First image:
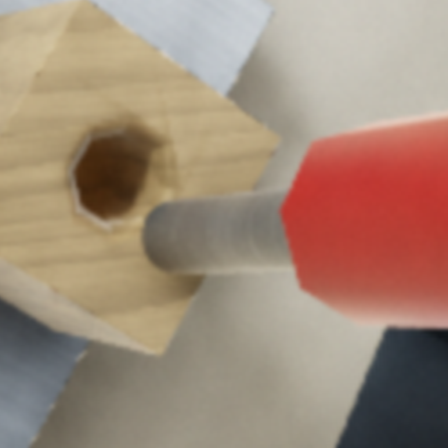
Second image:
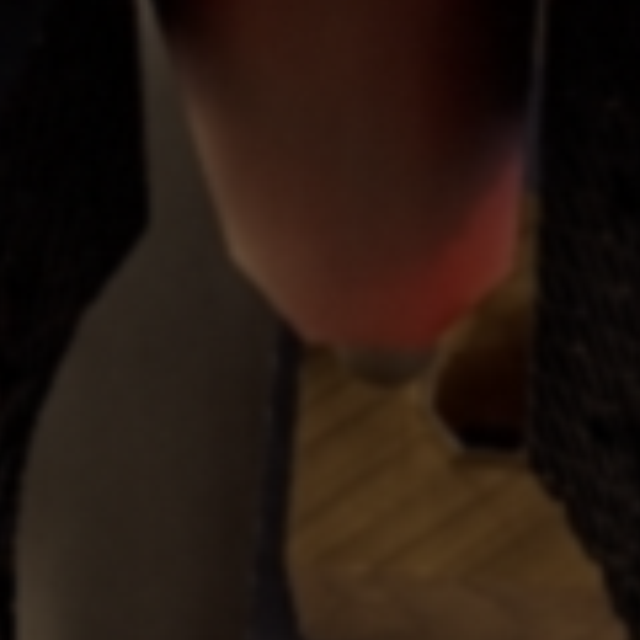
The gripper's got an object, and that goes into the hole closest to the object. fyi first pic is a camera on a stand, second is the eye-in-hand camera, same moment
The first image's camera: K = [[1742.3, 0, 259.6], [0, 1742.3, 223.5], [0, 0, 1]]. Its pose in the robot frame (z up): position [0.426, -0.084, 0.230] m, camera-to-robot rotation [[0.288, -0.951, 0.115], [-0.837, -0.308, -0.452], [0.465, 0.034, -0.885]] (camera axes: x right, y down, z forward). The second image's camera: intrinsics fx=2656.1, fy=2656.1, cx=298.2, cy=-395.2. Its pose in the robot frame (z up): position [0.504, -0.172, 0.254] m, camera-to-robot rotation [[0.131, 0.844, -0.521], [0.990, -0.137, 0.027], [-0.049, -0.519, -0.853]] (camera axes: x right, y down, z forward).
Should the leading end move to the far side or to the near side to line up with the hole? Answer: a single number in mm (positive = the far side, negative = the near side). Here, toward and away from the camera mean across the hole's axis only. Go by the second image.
-3.3

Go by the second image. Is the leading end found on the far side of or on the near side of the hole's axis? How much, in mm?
far side, 3.3 mm

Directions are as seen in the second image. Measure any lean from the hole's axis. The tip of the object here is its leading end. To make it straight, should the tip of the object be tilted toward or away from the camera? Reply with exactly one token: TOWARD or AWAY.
TOWARD

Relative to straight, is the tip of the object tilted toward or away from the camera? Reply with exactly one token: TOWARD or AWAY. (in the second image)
AWAY

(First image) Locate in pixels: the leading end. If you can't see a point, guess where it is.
(172, 237)

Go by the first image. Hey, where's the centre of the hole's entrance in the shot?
(123, 178)

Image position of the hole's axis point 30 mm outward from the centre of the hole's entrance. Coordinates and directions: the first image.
(243, 182)

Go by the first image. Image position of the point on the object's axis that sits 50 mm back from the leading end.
(422, 219)

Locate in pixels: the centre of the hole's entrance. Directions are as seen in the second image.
(494, 378)

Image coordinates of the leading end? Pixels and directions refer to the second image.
(386, 333)

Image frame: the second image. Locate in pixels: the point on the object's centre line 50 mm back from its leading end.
(370, 168)

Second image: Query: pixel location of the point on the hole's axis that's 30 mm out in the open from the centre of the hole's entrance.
(500, 259)

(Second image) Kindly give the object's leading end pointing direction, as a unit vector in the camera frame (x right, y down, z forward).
[0.05, 0.45, 0.89]

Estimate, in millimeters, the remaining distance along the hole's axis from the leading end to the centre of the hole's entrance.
0.6 mm

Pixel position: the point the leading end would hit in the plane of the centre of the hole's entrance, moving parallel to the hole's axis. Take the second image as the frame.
(386, 335)

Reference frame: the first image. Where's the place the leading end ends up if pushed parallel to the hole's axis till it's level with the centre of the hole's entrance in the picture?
(170, 237)

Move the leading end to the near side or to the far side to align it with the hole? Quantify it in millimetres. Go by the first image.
near side, 6.3 mm
